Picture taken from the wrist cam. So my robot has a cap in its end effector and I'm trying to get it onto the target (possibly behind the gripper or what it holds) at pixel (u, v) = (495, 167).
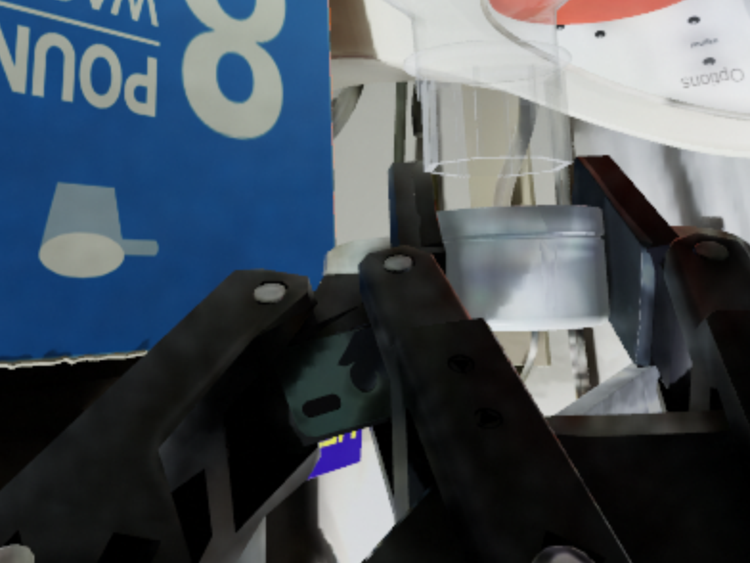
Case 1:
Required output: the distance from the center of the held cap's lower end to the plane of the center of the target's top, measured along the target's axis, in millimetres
7.6 mm
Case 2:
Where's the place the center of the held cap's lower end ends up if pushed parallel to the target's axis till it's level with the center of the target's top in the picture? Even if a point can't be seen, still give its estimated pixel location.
[509, 169]
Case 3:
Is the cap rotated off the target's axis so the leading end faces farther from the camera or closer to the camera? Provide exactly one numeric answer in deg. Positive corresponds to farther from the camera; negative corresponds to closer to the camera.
-1
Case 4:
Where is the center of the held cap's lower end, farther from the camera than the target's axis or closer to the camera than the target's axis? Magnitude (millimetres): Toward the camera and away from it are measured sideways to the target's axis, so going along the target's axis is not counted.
Can't tell exactly from this view: somewhere between 1.0 mm closer and 10.0 mm farther. A closer look or another angle would help.
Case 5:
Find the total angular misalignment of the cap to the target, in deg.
1°
